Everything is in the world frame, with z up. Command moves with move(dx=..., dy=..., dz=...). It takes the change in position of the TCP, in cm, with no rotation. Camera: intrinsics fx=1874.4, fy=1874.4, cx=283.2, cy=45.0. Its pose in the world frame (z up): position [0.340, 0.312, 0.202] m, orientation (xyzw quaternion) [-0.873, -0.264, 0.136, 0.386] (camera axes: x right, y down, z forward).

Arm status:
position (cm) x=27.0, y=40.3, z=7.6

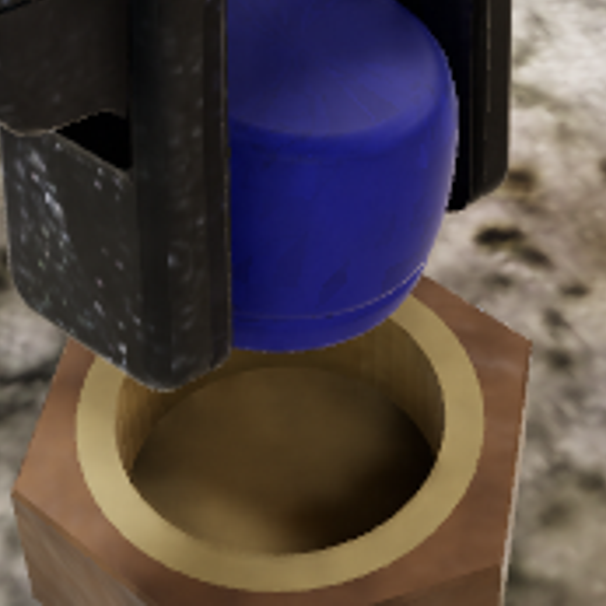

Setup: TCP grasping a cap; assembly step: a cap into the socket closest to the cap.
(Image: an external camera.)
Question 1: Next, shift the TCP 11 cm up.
move(dx=0.0, dy=0.0, dz=11.0)
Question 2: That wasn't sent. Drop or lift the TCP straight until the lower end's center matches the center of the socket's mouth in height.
move(dx=0.0, dy=0.0, dz=-2.4)
